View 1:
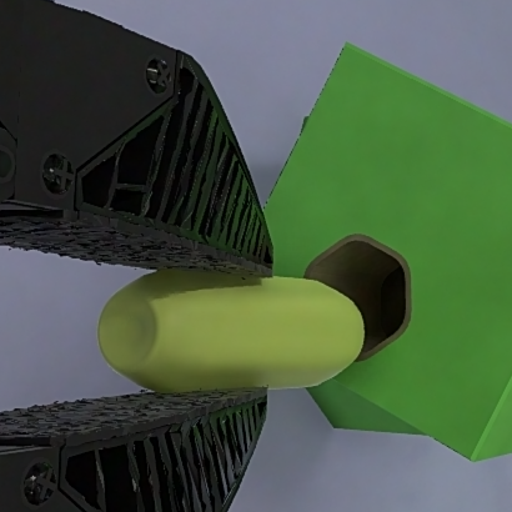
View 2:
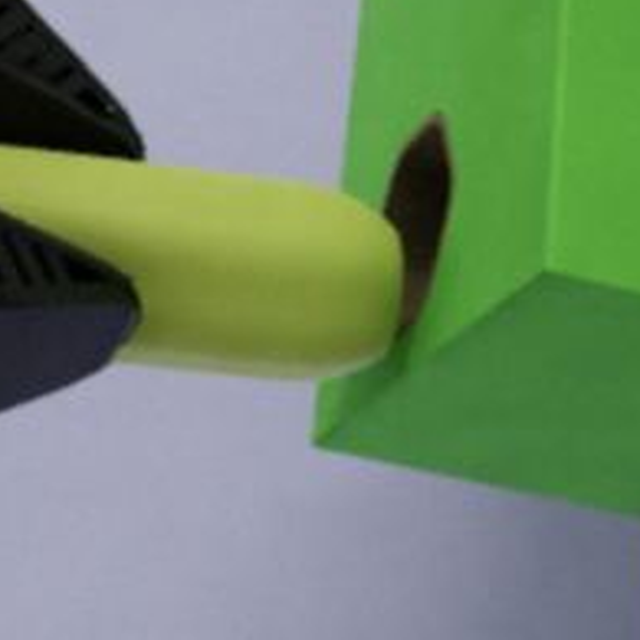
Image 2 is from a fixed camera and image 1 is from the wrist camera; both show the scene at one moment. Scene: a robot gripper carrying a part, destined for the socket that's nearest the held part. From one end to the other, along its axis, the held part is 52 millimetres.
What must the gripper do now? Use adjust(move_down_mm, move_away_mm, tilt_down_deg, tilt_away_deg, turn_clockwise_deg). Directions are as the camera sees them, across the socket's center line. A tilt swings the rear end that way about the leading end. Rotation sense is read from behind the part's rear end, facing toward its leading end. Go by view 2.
adjust(-7.0, 3.6, -6, -5, 0)

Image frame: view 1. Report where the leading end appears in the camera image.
(337, 333)

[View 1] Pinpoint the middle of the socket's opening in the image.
(356, 297)

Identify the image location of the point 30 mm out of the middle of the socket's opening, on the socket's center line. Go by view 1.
(271, 288)

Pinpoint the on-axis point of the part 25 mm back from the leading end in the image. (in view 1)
(249, 331)

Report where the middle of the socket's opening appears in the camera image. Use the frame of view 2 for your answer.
(409, 228)

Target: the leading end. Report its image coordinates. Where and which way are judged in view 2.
(390, 293)

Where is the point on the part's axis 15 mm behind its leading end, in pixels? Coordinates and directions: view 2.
(248, 276)

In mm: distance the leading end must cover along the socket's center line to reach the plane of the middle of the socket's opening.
1.7 mm

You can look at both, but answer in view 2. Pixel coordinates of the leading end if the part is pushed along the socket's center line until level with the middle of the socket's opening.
(405, 296)

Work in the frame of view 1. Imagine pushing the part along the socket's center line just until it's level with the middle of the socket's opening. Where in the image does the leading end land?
(341, 333)
